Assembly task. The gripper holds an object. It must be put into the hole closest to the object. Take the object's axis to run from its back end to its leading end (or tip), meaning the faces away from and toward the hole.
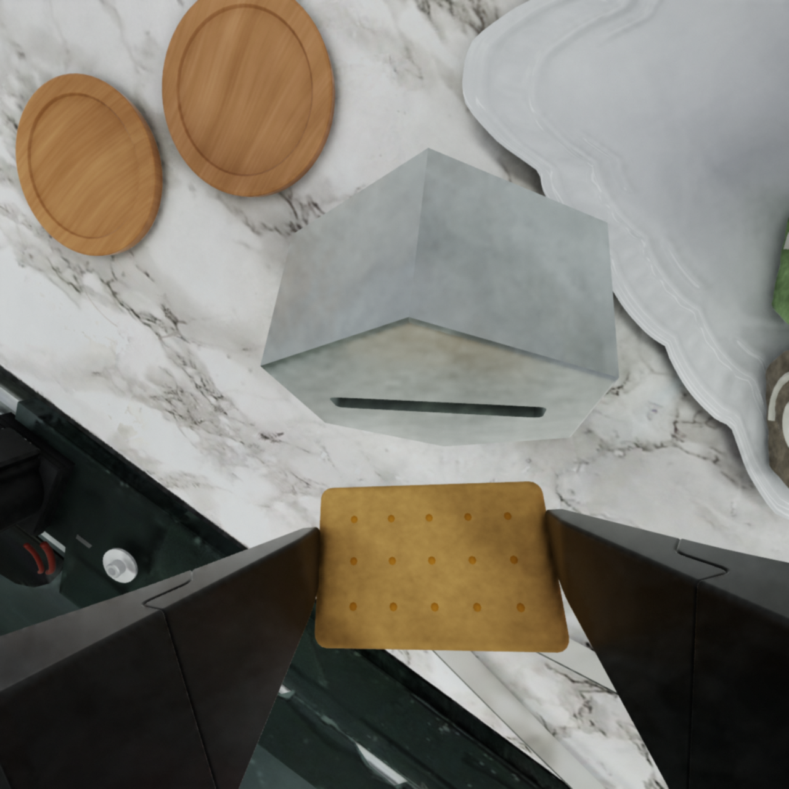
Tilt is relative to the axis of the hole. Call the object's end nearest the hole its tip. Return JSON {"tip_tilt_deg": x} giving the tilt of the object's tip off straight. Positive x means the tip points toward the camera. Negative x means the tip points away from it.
{"tip_tilt_deg": -4.6}

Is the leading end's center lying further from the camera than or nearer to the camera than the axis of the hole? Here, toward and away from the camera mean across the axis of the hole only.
further

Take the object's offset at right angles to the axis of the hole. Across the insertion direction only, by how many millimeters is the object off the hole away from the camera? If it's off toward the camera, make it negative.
+2.5 mm

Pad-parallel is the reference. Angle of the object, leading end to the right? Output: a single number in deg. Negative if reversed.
2.9

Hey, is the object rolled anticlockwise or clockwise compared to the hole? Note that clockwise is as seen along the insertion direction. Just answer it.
clockwise

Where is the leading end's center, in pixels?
[428, 486]

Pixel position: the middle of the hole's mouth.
[433, 407]

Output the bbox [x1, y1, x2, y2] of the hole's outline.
[327, 396, 547, 418]

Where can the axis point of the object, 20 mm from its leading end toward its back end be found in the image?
[430, 567]

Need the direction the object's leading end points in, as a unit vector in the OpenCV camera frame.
[0.00, -0.91, 0.42]

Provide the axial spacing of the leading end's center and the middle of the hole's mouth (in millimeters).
21.5

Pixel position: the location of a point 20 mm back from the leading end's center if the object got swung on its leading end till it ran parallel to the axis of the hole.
[421, 566]

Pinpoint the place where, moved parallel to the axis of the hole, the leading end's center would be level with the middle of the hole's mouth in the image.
[434, 410]
